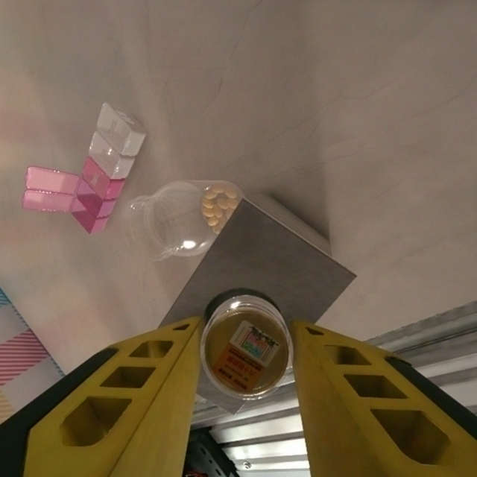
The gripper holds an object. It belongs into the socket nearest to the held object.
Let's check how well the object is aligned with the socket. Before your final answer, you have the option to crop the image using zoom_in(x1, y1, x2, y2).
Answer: zoom_in(130, 230, 320, 420)
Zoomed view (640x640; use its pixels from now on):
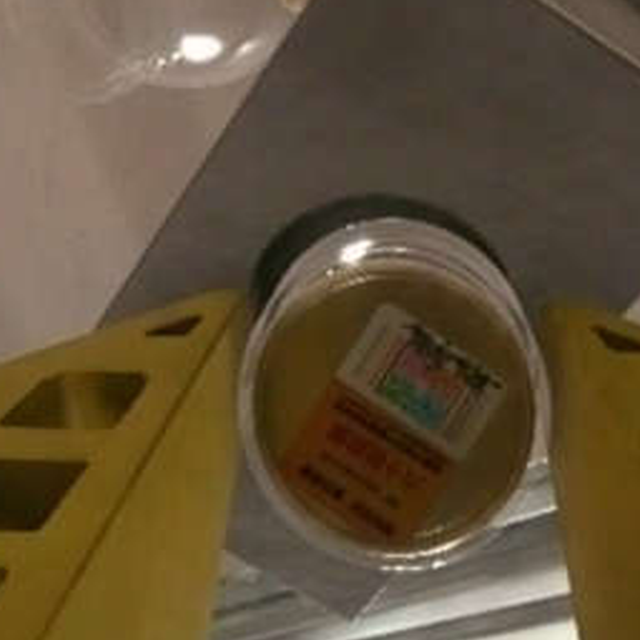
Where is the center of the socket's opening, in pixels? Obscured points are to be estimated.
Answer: [379, 319]
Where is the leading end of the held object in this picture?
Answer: [394, 354]
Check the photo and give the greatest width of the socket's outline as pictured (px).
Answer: 273 px
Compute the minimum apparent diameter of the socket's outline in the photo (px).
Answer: 239 px
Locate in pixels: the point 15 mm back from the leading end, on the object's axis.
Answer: [391, 408]
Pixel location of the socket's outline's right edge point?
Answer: [517, 326]
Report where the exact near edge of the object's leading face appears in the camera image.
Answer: [398, 218]
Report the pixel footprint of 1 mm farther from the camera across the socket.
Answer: 5.6
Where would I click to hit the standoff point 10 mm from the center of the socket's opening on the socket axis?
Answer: [377, 365]
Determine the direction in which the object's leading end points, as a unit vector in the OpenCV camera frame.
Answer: [0.07, 0.06, 1.00]
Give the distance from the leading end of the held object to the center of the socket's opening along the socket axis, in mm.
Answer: 7.4 mm
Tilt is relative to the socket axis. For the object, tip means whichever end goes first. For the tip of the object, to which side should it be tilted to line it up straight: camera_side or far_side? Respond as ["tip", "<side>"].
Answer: ["tip", "camera_side"]
